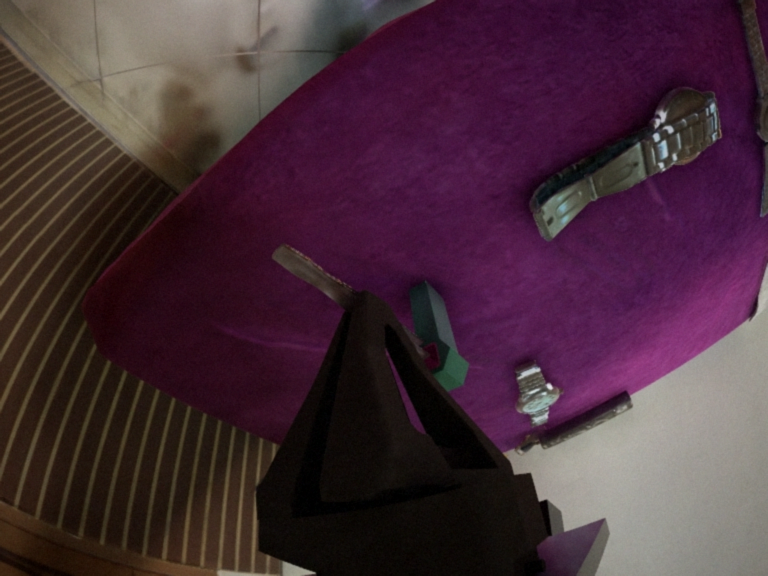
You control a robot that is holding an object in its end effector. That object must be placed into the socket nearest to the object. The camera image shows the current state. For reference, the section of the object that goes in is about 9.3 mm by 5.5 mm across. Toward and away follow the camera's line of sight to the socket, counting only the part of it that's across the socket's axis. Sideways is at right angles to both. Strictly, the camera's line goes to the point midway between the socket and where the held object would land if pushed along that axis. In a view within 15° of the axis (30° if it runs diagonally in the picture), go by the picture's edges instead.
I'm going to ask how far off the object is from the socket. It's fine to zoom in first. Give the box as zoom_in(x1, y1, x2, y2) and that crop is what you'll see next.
zoom_in(380, 300, 480, 400)
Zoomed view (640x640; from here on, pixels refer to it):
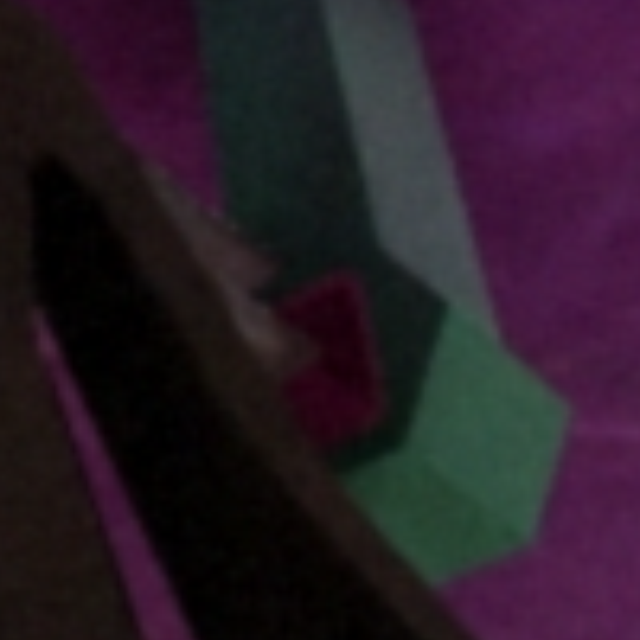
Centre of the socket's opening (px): (318, 365)
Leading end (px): (279, 327)
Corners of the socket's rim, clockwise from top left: (263, 322), (351, 278), (376, 411), (283, 454)
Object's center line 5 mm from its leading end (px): (238, 299)
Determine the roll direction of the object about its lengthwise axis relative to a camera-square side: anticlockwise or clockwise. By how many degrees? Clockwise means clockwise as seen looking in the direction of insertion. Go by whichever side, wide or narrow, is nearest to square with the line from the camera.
Clockwise, 26°
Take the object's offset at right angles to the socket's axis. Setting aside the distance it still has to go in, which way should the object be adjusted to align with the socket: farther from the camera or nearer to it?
Nearer
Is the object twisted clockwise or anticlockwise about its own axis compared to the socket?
Anticlockwise
